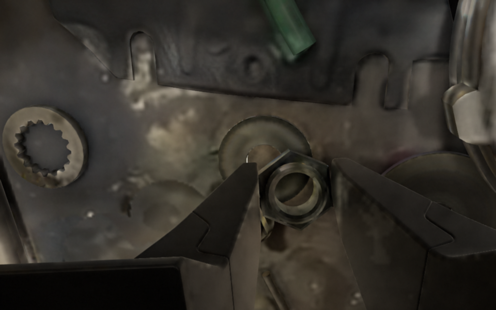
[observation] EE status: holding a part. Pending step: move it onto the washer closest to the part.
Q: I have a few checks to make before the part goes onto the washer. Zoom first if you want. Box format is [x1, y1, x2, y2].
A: [200, 70, 440, 310]
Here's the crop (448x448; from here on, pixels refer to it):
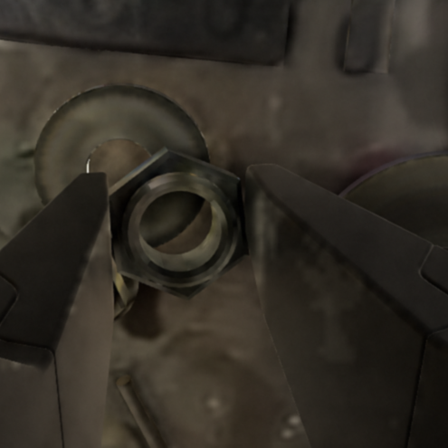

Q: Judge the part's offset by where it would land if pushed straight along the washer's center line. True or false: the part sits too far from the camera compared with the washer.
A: True

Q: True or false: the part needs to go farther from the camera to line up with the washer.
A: False

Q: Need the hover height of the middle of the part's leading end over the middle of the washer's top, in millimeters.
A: 5.3 mm

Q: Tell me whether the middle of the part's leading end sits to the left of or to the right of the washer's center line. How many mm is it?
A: Right, 9.5 mm

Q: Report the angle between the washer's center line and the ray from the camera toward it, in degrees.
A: 20°

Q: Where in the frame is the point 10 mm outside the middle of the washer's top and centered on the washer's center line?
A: [115, 194]

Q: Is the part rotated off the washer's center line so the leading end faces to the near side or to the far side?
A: Far side

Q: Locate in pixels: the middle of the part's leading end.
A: [174, 217]

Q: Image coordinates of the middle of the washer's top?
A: [120, 172]

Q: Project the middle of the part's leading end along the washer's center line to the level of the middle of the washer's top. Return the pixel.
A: [174, 205]

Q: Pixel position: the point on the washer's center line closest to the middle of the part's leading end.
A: [117, 184]

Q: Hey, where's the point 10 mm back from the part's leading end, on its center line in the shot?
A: [180, 231]

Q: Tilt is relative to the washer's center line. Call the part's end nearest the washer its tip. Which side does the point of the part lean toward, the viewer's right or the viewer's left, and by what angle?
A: The viewer's left, 4°
